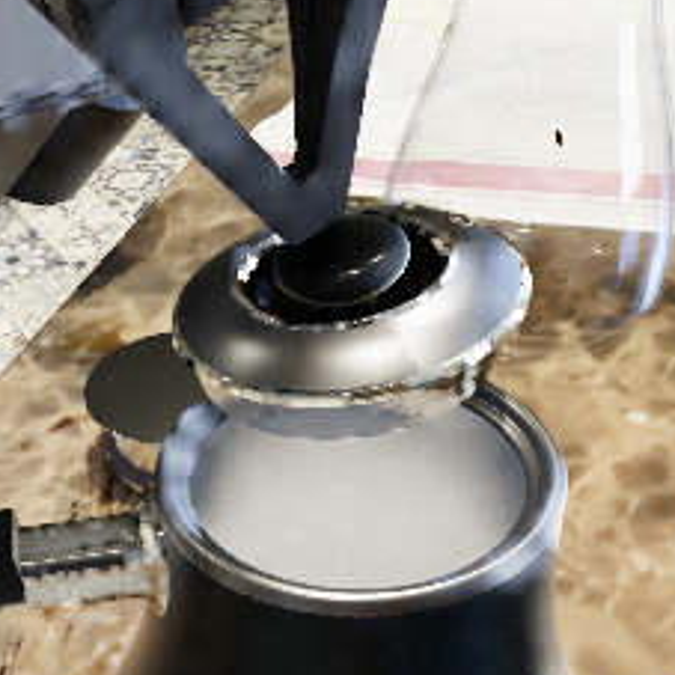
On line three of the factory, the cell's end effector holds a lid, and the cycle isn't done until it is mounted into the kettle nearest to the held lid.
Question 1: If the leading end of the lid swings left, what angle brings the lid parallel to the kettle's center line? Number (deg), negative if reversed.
6
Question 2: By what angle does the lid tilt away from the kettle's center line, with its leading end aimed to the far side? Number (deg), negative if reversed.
1
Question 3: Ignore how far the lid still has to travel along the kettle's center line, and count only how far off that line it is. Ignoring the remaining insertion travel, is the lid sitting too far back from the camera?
Yes.
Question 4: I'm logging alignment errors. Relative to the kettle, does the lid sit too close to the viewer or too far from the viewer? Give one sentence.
It sits too far from the viewer.
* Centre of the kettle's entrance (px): x=352, y=461
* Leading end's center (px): x=346, y=348
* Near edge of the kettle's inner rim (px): x=346, y=589
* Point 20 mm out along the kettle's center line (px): x=357, y=388
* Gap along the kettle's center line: 13 mm
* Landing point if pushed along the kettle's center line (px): x=344, y=394
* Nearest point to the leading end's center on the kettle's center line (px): x=355, y=415
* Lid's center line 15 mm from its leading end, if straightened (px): x=349, y=292
